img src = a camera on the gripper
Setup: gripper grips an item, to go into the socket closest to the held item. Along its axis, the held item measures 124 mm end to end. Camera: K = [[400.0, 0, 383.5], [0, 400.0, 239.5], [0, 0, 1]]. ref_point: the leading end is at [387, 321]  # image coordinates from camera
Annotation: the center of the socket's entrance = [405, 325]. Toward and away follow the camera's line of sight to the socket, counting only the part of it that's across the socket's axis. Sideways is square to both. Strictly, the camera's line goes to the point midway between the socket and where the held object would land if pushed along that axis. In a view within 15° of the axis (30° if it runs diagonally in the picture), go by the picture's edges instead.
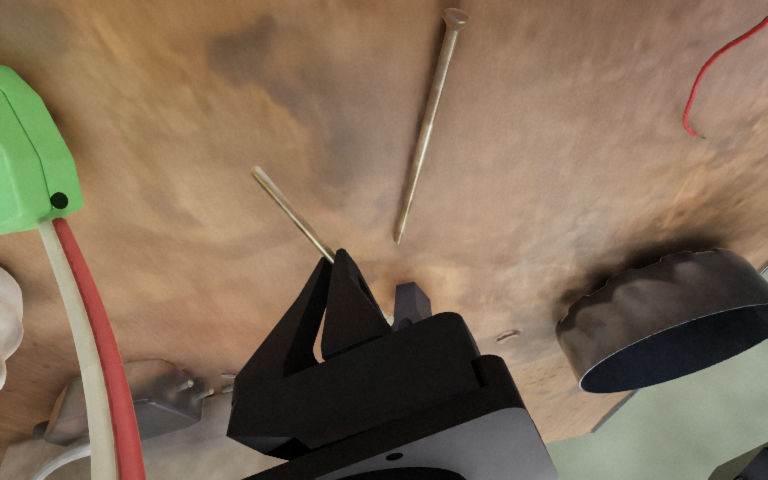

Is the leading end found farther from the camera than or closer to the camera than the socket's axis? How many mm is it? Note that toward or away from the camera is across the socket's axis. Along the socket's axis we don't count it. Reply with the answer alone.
farther, 4 mm
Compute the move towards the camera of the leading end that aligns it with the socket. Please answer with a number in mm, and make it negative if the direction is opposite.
4
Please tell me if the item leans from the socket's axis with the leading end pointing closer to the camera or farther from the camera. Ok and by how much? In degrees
farther, 0.5°
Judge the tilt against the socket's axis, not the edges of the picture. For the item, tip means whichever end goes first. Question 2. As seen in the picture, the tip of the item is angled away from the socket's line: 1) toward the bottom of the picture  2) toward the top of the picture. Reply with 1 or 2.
1
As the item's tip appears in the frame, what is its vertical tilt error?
Tip tilted down
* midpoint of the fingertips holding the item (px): [338, 261]
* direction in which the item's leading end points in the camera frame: [0.38, 0.57, 0.73]
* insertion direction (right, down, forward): [0.44, 0.51, 0.74]
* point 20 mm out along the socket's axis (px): [390, 312]
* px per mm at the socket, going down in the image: 1.7
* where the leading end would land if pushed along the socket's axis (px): [395, 327]
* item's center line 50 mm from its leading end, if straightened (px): [342, 283]
